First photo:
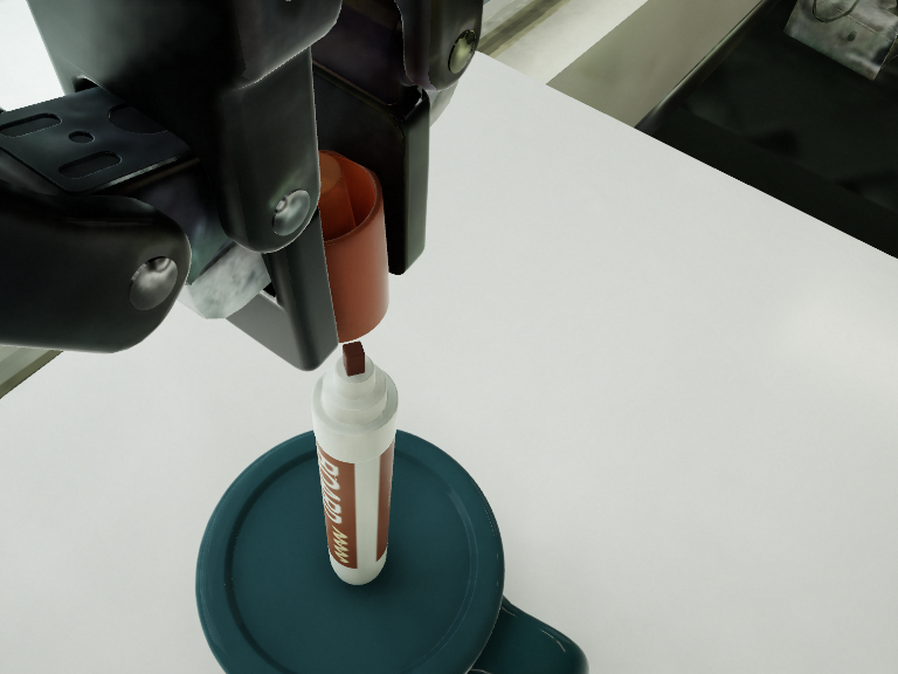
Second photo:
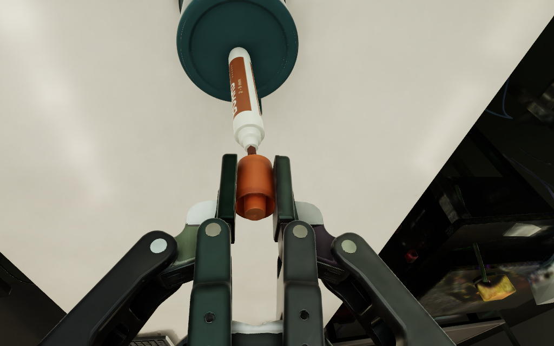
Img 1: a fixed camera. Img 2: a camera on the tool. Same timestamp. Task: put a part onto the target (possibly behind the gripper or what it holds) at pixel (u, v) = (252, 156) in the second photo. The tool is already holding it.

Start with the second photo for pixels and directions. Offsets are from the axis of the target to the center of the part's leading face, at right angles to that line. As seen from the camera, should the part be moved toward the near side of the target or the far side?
far

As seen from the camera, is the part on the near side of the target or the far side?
near

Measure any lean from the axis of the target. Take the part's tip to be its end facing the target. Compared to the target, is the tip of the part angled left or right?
Right.

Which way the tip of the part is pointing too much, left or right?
It points too much to the right.

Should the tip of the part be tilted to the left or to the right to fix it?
The tip should be tilted to the left.

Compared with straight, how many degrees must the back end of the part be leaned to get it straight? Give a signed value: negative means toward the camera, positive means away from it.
+4°

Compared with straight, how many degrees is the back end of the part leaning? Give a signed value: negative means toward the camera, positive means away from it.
-4°

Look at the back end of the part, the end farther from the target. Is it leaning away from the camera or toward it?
Toward it
